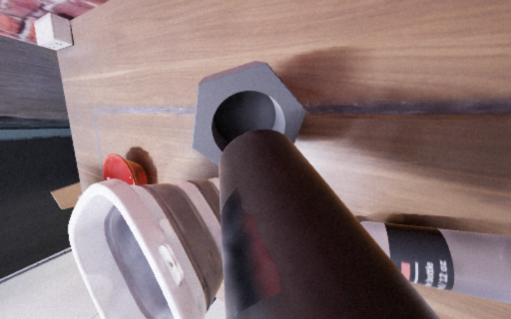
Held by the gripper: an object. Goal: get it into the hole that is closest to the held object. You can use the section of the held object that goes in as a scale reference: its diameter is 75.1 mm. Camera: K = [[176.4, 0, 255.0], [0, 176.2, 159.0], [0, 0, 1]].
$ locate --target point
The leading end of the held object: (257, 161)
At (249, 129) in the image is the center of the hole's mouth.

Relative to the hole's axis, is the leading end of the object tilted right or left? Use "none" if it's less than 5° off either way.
none
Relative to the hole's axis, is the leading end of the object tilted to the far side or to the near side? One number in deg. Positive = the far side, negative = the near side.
-11
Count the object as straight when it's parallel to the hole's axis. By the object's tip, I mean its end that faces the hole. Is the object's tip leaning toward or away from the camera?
It's leaning toward the camera.
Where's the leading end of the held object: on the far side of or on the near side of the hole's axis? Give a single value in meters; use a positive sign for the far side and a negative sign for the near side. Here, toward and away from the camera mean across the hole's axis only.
0.0183
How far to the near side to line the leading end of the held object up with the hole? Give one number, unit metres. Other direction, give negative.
0.0183
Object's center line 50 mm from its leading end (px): (274, 206)
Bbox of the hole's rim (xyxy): [211, 90, 284, 161]
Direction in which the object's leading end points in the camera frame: [-0.24, -0.63, 0.74]
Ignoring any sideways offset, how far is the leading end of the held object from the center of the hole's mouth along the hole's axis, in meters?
Unclear at this size: probably 0.0310 to 0.0500 m. A closer look would help.
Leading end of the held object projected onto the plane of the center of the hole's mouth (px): (252, 145)
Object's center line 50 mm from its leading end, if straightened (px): (269, 199)
